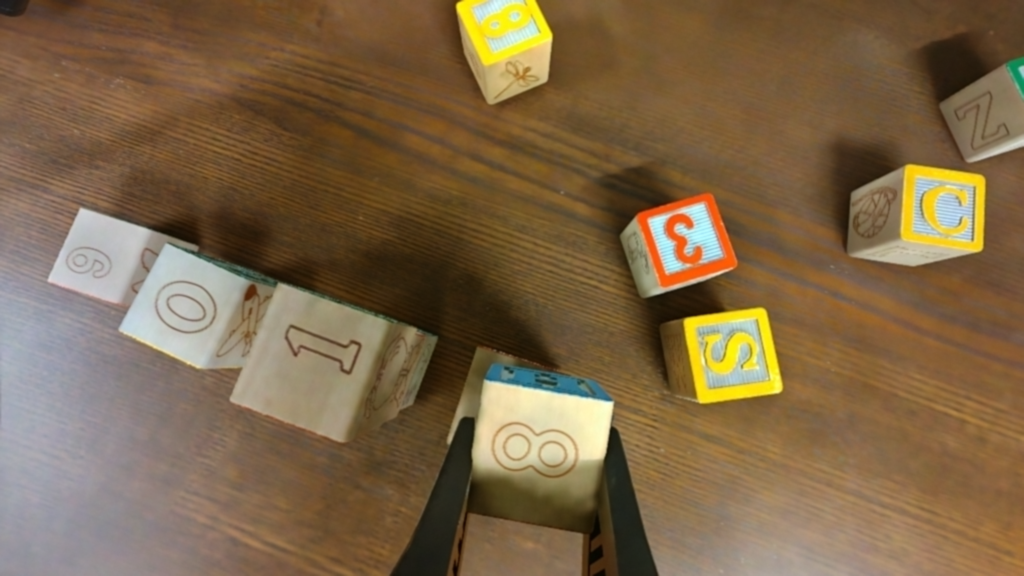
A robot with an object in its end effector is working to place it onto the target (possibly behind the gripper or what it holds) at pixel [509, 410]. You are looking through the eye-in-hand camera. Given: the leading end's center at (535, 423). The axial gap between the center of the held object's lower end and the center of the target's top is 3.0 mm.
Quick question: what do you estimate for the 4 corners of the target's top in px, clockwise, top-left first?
(477, 344), (572, 375), (542, 477), (445, 445)
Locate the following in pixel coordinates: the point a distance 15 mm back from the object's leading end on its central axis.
(536, 438)
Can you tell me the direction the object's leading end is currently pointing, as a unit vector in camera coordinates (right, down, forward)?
[0.03, 0.04, 1.00]
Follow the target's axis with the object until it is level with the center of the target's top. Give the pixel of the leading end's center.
(535, 422)
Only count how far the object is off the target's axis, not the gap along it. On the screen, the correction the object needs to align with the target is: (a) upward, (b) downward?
(a) upward
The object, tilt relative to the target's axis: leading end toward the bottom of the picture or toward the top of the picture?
up
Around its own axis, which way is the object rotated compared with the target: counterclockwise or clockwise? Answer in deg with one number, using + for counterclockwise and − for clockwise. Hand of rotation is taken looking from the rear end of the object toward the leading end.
8
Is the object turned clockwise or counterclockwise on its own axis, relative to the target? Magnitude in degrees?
8 deg counterclockwise
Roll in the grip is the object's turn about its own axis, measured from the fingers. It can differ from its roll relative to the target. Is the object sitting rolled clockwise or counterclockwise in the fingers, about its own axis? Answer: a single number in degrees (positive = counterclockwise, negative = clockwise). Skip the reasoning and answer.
-5
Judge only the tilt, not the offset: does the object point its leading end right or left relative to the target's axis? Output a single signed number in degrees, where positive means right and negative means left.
1
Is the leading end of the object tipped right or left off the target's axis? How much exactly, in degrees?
1 deg right
